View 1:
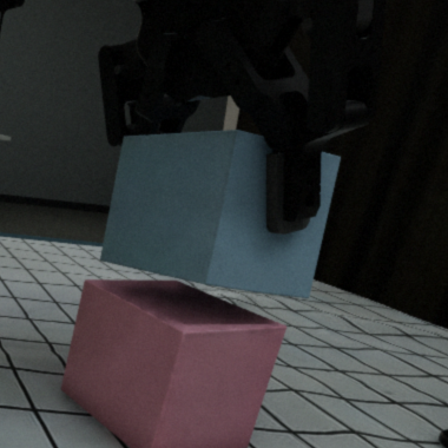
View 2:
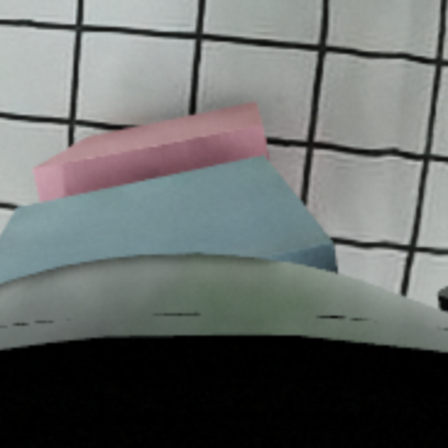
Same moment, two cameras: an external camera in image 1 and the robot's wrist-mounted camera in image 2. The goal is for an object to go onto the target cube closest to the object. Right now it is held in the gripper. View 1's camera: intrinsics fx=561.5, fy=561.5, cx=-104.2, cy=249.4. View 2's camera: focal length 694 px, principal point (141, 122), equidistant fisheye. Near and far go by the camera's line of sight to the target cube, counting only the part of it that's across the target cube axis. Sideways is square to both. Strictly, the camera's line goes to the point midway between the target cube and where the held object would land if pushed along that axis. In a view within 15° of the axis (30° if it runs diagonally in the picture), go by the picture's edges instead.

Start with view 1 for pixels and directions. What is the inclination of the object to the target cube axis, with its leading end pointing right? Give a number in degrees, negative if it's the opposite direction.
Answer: 3.1

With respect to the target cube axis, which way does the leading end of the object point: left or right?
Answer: Right

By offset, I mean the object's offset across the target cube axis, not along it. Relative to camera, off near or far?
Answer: Far

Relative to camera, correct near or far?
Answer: Near
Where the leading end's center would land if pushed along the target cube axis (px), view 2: (169, 281)
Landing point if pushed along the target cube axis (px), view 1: (191, 301)
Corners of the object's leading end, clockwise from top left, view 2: (14, 205), (263, 153), (298, 372), (76, 416)

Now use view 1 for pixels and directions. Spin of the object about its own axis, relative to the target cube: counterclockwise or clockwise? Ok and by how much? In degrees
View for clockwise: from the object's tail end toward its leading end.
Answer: 0.5° clockwise
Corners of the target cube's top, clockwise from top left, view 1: (83, 279), (176, 279), (289, 326), (183, 330)
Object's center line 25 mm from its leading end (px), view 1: (207, 233)
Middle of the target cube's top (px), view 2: (167, 258)
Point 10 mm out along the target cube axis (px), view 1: (184, 283)
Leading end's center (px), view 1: (197, 279)
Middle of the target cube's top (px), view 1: (179, 301)

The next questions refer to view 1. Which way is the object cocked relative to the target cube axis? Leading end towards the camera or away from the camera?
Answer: Towards

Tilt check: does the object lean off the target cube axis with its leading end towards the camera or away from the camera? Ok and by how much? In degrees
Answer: 8.9° towards
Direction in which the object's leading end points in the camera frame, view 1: [-0.15, 0.98, 0.09]

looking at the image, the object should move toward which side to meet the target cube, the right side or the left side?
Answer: the left side

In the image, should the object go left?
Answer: Yes
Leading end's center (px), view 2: (164, 296)
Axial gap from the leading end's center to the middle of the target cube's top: 12.8 mm

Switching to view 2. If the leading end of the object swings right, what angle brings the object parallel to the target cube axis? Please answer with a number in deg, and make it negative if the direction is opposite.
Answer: 9.4
